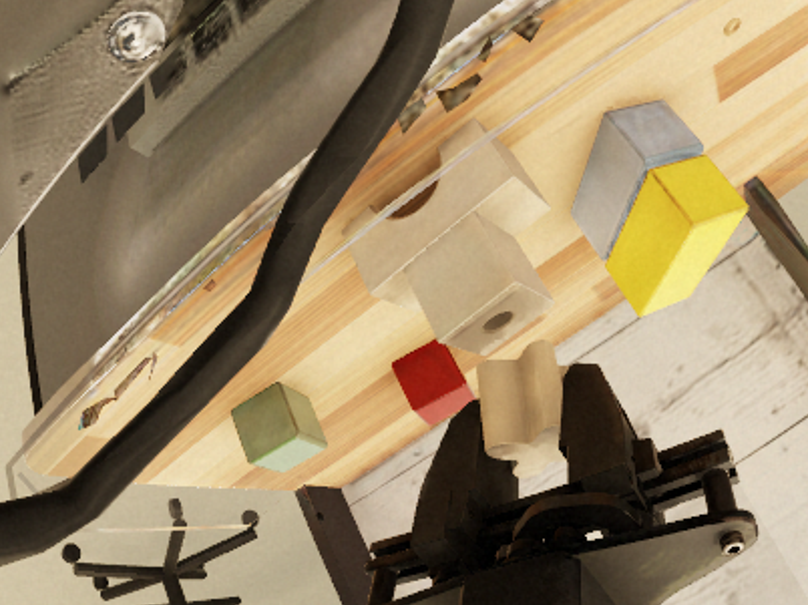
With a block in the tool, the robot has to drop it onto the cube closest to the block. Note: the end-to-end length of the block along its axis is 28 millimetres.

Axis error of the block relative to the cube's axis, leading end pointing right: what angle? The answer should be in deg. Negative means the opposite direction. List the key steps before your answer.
Leading end at x=527, y=370
20 mm back along its center line: x=536, y=428
If it were straight, that would be at x=559, y=427
The difference has a component of 20.3 px left
At about 3.54 px/mm, that's 20.3 / 3.54 = 5.7 mm
Its tail end leans asin(5.7 / 20) = 17° that way, so its leading end points right
So: 17
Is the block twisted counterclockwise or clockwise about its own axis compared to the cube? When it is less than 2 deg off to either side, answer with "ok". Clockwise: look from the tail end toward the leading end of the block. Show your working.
Across its leading end, its midline runs from x=491, y=384 to x=563, y=356
Matched to the cube, that would run from x=493, y=386 to x=561, y=354
So it's rolled about 6° clockwise
So: Clockwise
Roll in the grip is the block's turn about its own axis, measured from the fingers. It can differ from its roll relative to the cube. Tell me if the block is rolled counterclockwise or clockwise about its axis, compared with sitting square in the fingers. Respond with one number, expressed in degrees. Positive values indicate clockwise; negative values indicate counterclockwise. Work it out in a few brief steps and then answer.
Across its leading end, its midline runs from x=491, y=384 to x=563, y=356
Square in the fingers, that would run from x=491, y=384 to x=563, y=355
So it's rolled about 0°
So: 0
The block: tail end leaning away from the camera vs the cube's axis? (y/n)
No
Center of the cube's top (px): x=499, y=323
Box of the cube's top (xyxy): [437, 282, 557, 357]
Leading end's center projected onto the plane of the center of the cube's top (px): x=499, y=323
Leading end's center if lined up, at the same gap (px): x=527, y=370
